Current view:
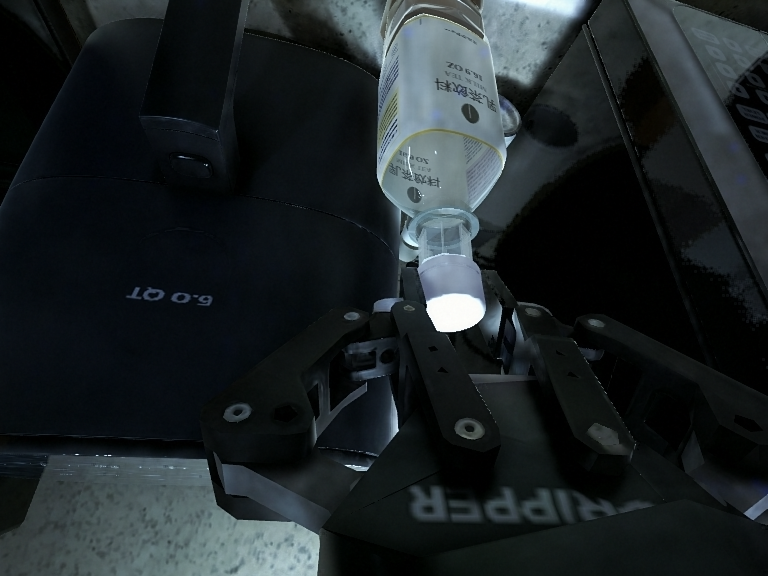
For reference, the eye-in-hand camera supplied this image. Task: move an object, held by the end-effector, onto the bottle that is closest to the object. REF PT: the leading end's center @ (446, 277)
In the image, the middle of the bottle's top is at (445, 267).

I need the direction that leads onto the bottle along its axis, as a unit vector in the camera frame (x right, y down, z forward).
[0.02, -0.89, 0.45]
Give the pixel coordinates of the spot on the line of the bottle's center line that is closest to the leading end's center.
(446, 277)
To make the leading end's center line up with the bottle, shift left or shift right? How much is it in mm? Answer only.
0.2 mm left
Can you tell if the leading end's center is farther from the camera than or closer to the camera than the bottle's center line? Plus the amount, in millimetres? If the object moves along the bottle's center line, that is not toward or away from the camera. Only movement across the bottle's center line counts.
0.4 mm closer
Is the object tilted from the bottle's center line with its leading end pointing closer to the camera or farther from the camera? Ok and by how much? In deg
12° farther
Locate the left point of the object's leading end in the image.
(413, 280)
